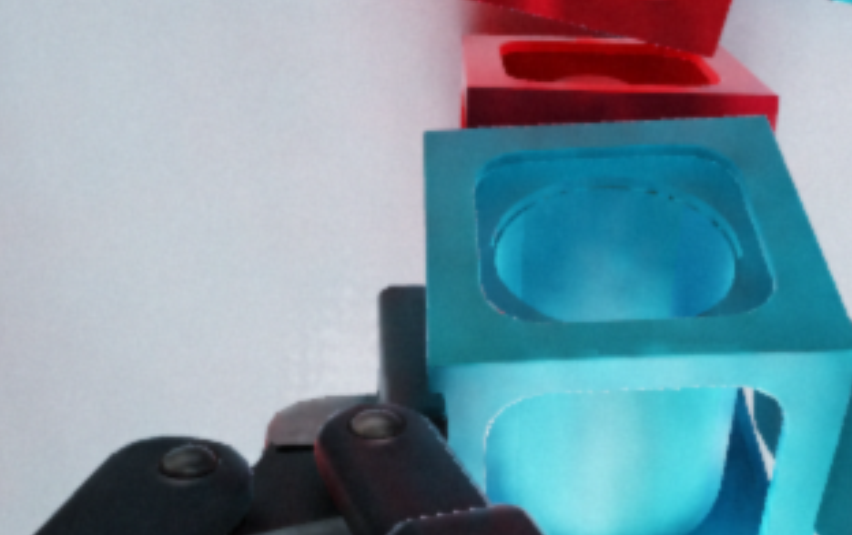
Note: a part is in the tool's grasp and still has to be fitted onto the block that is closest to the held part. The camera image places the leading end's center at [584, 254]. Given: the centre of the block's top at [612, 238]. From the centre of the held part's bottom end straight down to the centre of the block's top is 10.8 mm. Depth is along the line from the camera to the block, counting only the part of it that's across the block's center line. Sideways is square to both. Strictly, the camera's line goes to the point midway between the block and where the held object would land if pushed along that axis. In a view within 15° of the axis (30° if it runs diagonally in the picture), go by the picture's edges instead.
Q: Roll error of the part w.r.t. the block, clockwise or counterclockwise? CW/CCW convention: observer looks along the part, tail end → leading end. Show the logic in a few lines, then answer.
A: Across its leading end, its midline runs from [425, 261] to [744, 247]
Matched to the block, that would run from [425, 256] to [743, 252]
So it's rolled about 2° counterclockwise
=> counterclockwise
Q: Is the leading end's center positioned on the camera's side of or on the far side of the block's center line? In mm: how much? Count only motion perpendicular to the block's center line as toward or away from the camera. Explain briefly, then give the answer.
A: Leading end at [584, 254], block at [612, 238]
Gap along the axis ≈ 10.8 mm
Pushed straight on, it lands at [576, 230]
Its miss has a component of 19.3 px towards the camera
Scale that way ≈ 6.35 px/mm
Offset = 19.3 / 6.35 = 3.0 mm
=> camera's side, 3.0 mm
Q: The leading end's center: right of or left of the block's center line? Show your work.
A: Leading end at [584, 254], block at [612, 238]
Gap along the axis ≈ 10.8 mm
Pushed straight on, it lands at [576, 230]
Its miss has a component of 31.3 px left
Scale that way ≈ 6.83 px/mm
Offset = 31.3 / 6.83 = 4.6 mm
=> left
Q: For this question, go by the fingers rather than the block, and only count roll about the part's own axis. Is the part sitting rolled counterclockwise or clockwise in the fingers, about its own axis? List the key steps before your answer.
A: Across its leading end, its midline runs from [425, 261] to [744, 247]
Square in the fingers, that would run from [425, 257] to [743, 251]
So it's rolled about 2° counterclockwise
=> counterclockwise
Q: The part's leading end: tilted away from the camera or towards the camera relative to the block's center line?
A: towards
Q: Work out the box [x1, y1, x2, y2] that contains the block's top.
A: [457, 87, 782, 381]
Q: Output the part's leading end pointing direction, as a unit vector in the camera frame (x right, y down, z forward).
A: [0.00, -0.60, 0.80]
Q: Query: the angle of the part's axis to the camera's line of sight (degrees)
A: 40°
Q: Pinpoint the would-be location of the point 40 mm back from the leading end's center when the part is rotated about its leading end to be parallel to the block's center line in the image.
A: [620, 373]
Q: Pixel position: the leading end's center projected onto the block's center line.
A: [622, 263]
